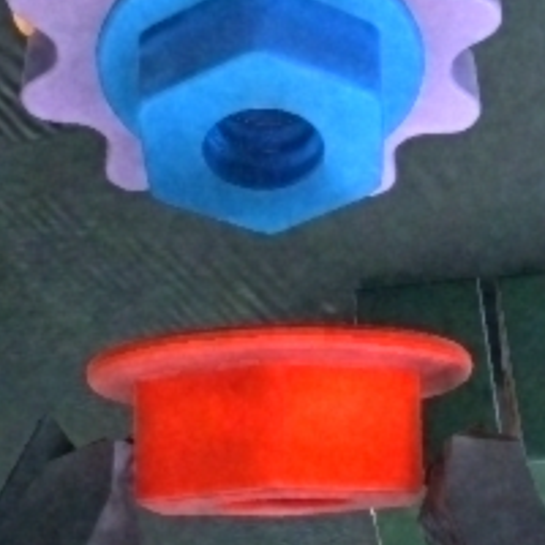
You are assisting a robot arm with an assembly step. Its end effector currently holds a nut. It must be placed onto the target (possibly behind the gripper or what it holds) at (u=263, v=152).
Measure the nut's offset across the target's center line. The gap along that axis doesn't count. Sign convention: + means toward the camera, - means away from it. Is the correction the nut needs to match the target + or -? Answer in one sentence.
The correction is +.
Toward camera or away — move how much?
2 mm toward the camera.
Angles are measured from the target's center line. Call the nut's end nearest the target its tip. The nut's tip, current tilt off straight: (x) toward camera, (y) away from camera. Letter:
x
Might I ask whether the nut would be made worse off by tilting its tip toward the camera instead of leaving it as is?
Yes
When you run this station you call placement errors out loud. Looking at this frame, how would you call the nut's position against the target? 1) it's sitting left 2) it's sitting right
2
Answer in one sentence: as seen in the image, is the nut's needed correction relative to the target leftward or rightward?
Its needed correction is leftward.
